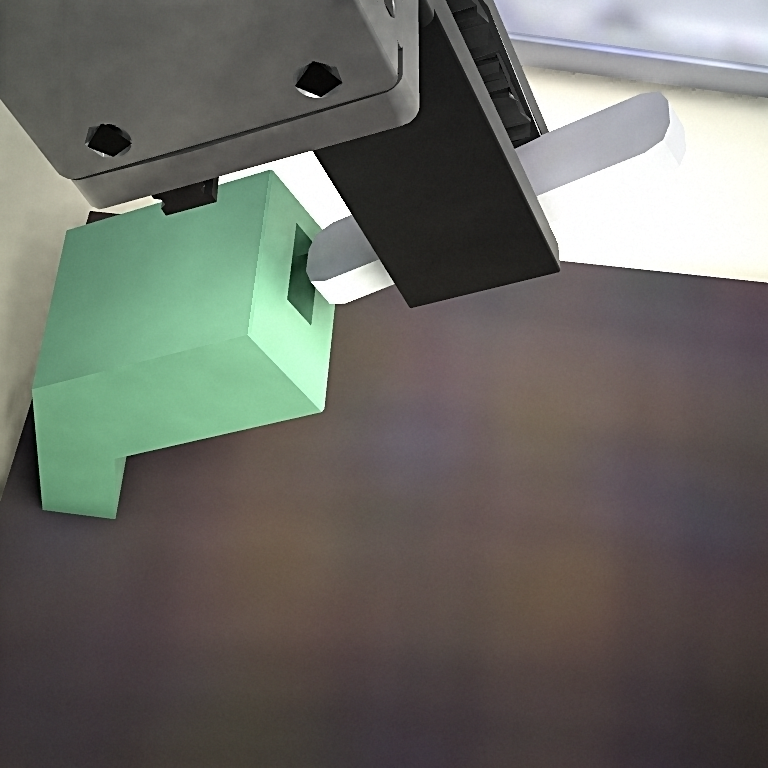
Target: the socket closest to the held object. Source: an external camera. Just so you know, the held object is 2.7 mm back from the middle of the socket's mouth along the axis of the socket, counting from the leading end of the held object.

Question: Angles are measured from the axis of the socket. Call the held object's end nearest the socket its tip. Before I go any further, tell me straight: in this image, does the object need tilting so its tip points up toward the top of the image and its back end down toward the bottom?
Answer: Yes
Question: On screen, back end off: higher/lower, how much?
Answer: Higher, 6°
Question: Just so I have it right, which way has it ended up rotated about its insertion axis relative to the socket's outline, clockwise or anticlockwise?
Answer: Clockwise
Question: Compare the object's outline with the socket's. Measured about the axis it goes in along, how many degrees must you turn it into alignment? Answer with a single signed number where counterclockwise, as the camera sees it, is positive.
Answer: +7 degrees
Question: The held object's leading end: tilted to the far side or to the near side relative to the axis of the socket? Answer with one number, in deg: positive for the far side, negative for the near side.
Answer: 0
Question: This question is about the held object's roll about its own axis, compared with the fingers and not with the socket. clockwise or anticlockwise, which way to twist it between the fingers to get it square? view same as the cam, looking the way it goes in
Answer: anticlockwise
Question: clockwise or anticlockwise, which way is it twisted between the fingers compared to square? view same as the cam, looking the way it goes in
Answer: clockwise
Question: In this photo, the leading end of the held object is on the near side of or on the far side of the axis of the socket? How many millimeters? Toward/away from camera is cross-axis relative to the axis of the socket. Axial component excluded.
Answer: far side, 0.4 mm
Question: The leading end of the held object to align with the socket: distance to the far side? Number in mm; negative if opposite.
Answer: -0.4
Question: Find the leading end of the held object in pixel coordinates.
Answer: (317, 271)
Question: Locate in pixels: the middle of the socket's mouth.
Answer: (303, 274)
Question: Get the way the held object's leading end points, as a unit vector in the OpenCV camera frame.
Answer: [-0.85, 0.31, 0.42]
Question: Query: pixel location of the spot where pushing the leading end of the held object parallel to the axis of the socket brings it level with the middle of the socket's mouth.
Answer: (305, 274)
